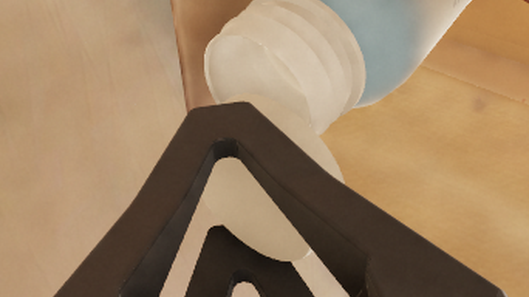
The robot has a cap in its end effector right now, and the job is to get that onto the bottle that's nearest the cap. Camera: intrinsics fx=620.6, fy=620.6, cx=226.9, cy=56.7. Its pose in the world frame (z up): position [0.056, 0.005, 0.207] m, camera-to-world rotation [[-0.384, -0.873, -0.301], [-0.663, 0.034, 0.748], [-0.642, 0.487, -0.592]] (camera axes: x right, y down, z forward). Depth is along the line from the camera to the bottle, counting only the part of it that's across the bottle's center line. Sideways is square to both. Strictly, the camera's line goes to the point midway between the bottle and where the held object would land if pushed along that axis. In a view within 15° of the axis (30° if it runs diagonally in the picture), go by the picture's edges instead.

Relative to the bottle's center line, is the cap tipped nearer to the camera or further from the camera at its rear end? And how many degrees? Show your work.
Leading end at (278, 161)
10 mm back along its center line: (253, 185)
If it were straight, that would be at (253, 185)
The difference has a component of 0.6 px further from the camera
At about 2.09 px/mm, that's 0.6 / 2.09 = 0.3 mm
Its rear end leans asin(0.3 / 10) = 2° that way, so its leading end points nearer to the camera
Answer: 2° further
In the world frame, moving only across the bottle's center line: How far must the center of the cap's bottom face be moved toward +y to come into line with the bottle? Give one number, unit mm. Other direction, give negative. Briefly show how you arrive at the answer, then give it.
Move toward the bottom of the picture ≈ -16.3 mm, along [-0.86, -0.51, 0.00]
Move further from the camera ≈ -9.0 mm, along [-0.51, 0.86, 0.00]
y: -16.3 × -0.51 + -9.0 × 0.86 = 0.6 mm
Answer: 0.6
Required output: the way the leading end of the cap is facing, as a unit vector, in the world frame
[0.00, -0.03, -1.00]
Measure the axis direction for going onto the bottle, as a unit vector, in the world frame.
[0.00, 0.00, -1.00]
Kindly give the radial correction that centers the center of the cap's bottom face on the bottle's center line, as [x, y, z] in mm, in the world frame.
[18.6, 0.6, 0.0]
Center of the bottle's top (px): (254, 94)
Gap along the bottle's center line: 2.2 mm
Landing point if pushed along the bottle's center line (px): (283, 156)
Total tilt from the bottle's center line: 2°
